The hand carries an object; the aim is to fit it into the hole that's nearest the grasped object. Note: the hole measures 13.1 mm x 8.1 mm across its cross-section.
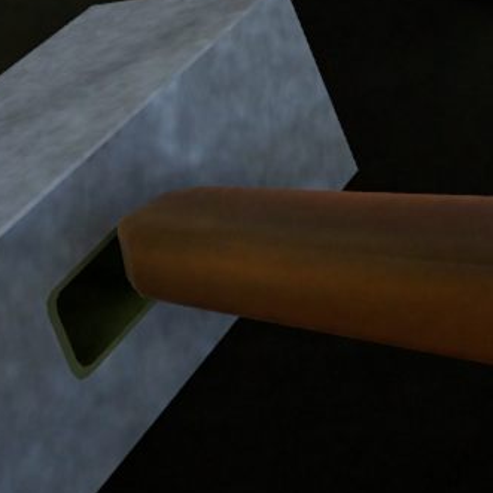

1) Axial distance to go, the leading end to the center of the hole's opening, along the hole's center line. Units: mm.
6.1 mm
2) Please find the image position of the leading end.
[143, 236]
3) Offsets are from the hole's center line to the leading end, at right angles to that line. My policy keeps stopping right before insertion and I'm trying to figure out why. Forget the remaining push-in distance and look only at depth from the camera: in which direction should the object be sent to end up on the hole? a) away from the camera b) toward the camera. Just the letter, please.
a
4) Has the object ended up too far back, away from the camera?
No
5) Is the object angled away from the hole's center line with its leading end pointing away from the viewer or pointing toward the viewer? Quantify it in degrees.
toward, 1 degree
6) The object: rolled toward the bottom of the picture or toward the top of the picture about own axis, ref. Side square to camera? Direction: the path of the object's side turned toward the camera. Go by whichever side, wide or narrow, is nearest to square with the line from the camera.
down
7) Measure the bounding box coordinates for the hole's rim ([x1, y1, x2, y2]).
[56, 226, 156, 366]
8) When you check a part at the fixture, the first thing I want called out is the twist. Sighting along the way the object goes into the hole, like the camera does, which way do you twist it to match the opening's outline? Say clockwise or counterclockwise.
counterclockwise
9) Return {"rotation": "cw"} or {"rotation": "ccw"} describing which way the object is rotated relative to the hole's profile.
{"rotation": "cw"}
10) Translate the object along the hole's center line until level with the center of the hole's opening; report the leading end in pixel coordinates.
[96, 231]
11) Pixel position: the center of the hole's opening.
[108, 294]
